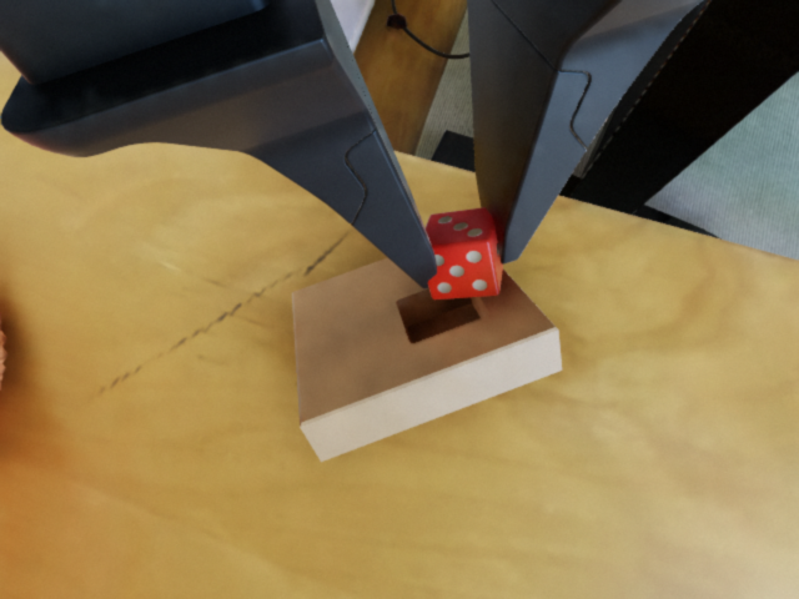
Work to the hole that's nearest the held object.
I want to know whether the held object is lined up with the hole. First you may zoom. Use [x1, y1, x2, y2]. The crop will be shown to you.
[370, 170, 670, 470]
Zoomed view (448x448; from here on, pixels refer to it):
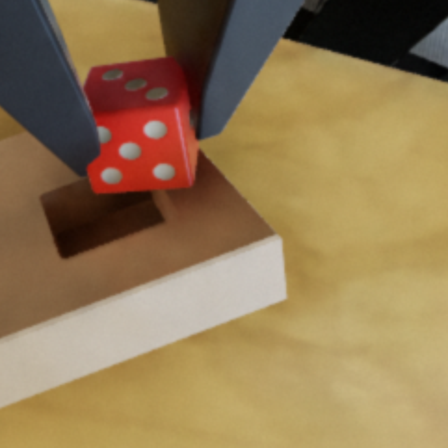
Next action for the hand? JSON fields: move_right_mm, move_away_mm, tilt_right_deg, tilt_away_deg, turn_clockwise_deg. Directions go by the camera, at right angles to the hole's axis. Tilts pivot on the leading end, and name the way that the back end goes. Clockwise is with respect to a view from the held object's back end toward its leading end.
{"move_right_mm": -8.1, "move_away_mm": -5.4, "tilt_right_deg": 0, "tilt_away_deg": 2, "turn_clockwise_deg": -26}
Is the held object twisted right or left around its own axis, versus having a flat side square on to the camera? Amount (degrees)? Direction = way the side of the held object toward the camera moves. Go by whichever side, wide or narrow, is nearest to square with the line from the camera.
left, 12 degrees
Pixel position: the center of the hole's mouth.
(104, 204)
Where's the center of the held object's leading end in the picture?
(148, 163)
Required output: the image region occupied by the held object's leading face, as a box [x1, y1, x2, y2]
[93, 132, 200, 196]
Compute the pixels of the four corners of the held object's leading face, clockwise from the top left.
(106, 141), (200, 132), (197, 189), (93, 196)
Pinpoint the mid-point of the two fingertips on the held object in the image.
(146, 129)
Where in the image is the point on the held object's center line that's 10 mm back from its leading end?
(137, 110)
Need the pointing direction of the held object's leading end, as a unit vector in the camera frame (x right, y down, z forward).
[0.25, 0.76, 0.59]
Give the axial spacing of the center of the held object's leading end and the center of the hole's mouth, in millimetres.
2 mm
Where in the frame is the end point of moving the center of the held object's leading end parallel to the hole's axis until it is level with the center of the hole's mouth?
(150, 173)
